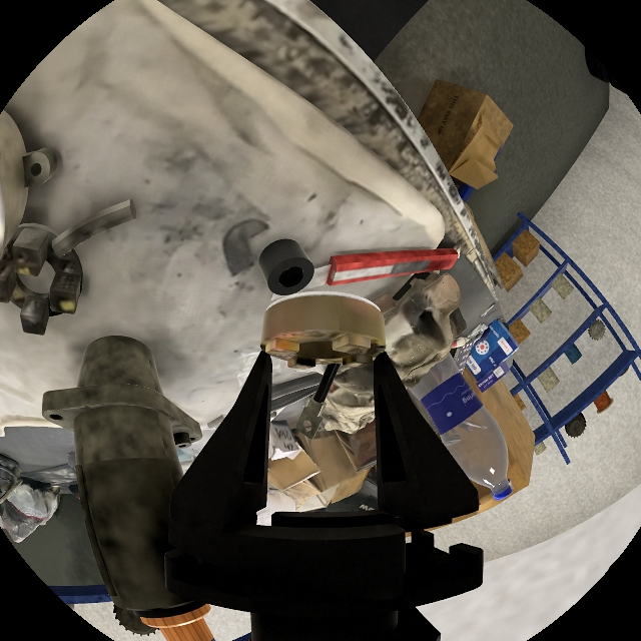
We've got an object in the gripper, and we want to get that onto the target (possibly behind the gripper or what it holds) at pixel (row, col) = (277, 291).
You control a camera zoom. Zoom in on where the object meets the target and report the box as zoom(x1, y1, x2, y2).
zoom(260, 160, 540, 440)
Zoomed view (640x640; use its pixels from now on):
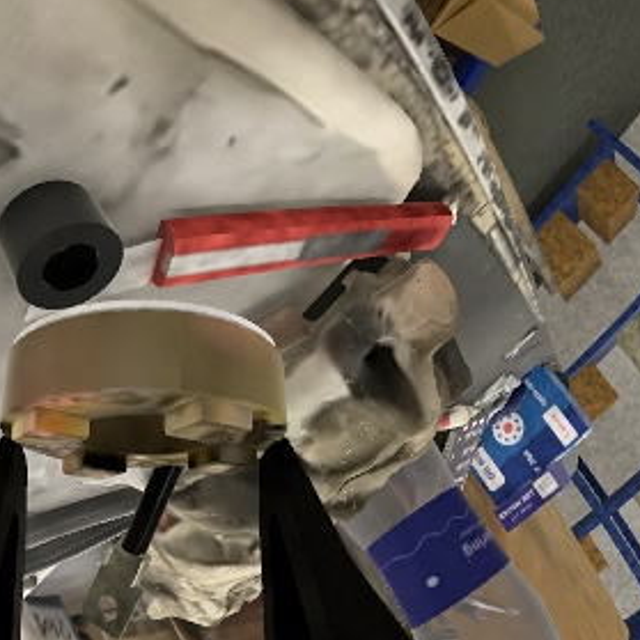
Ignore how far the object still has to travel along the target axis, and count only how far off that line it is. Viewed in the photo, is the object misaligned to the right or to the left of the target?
Right
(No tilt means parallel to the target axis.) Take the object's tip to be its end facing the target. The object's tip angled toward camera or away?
toward
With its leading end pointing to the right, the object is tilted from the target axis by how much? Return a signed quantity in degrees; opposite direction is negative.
28
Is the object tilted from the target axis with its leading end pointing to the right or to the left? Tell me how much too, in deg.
28 deg right
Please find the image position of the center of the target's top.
(71, 268)
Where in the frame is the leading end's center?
(144, 362)
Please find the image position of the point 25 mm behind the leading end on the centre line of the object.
(143, 488)
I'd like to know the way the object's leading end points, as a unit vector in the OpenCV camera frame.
[0.01, -0.93, 0.38]
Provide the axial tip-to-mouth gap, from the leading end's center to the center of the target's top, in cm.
3.1
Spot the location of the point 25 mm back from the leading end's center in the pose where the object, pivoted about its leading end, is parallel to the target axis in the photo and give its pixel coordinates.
(204, 467)
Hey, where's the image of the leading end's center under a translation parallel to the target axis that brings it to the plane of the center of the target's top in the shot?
(85, 261)
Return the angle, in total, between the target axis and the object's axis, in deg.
29
